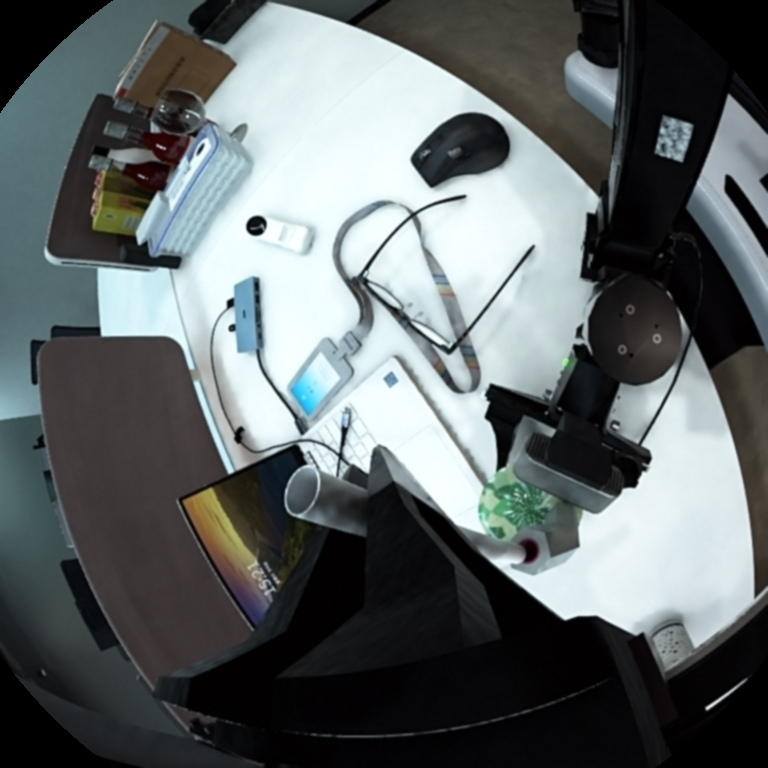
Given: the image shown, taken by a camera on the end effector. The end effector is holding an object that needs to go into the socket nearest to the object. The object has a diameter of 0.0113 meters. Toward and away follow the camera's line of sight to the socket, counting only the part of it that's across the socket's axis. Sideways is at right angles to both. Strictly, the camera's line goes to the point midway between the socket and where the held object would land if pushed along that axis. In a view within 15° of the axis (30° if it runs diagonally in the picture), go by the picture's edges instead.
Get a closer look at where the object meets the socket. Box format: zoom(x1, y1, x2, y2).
zoom(450, 500, 560, 610)
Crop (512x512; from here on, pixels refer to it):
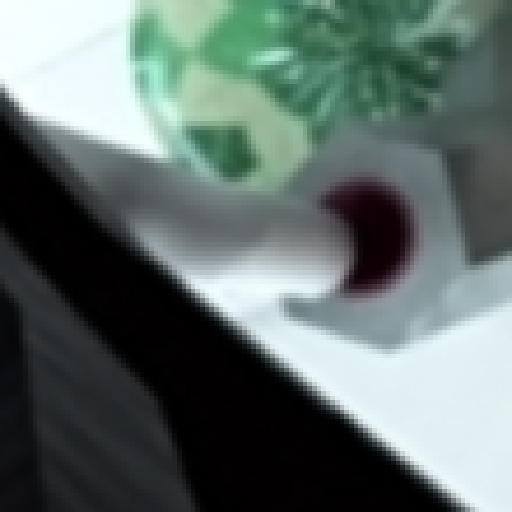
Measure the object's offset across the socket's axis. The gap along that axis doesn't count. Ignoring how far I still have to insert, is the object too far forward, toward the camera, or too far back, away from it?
It's too far back.
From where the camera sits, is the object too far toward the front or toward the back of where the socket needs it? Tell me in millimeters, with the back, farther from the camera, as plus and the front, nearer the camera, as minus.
+5.3 mm
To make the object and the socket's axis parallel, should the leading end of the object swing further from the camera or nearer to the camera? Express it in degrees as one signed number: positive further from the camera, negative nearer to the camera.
-13
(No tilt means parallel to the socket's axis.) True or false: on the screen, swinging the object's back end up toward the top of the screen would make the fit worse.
True
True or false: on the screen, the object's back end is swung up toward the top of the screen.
True
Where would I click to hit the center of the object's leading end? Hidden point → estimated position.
[312, 252]
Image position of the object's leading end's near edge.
[355, 243]
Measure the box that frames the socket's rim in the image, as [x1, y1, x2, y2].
[317, 188, 407, 287]
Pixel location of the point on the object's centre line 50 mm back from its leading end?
[173, 223]
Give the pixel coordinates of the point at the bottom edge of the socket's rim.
[370, 286]
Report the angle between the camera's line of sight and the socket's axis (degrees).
26°
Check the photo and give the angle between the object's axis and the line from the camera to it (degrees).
16°
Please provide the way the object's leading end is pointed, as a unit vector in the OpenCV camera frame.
[0.61, 0.50, 0.62]
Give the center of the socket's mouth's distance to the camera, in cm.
20.3 cm
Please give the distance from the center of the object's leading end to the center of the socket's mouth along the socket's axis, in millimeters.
3.9 mm
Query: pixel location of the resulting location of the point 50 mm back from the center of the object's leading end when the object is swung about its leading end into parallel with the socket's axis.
[77, 299]
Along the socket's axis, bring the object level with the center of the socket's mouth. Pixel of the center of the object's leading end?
[326, 249]
